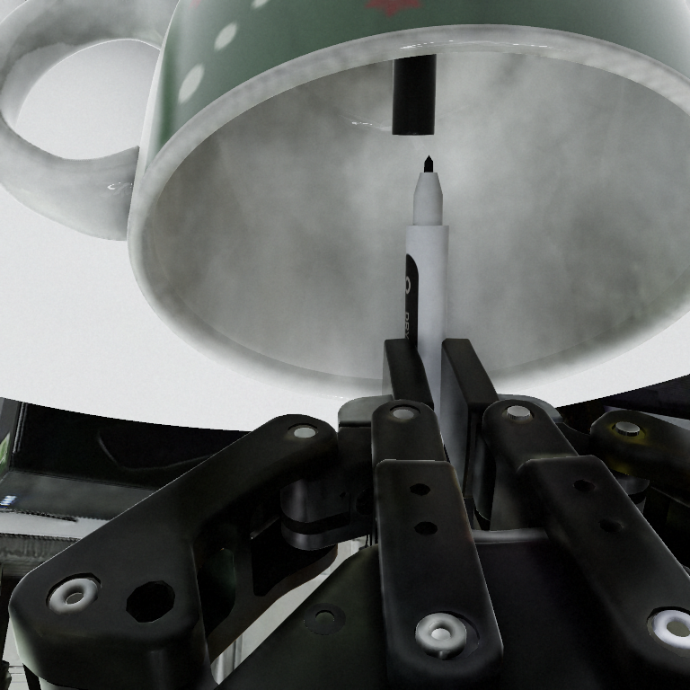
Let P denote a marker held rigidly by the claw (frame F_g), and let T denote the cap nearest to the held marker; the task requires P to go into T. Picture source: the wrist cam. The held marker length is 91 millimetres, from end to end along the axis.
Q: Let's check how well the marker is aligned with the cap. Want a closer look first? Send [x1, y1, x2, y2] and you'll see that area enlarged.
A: [300, 90, 490, 280]
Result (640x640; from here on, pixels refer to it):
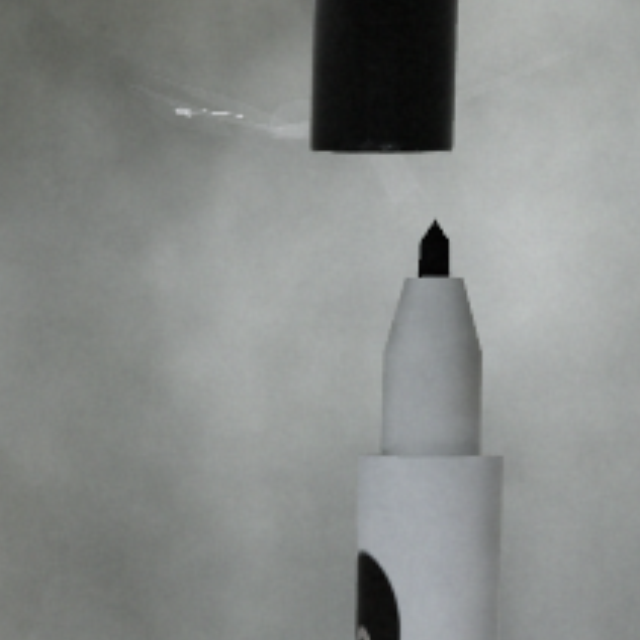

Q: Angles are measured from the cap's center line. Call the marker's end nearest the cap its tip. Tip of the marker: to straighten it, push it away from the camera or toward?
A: Toward

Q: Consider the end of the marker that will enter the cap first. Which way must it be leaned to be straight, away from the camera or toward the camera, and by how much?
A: Toward the camera, 4.6°

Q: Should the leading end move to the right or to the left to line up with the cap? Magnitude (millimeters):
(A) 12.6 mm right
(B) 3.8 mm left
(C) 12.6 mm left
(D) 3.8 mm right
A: B

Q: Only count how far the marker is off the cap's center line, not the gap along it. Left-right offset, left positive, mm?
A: -3.8 mm

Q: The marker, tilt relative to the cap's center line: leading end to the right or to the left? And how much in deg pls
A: left, 0.6°
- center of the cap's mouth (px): (381, 152)
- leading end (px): (435, 218)
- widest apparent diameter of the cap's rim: 105 px
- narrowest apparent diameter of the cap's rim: 2 px
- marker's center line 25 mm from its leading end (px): (427, 585)
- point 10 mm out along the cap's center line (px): (378, 296)
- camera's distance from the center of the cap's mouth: 17.7 cm
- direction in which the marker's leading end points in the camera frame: [0.00, -0.98, -0.19]
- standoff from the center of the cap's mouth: 4.5 mm
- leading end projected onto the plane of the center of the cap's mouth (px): (437, 150)
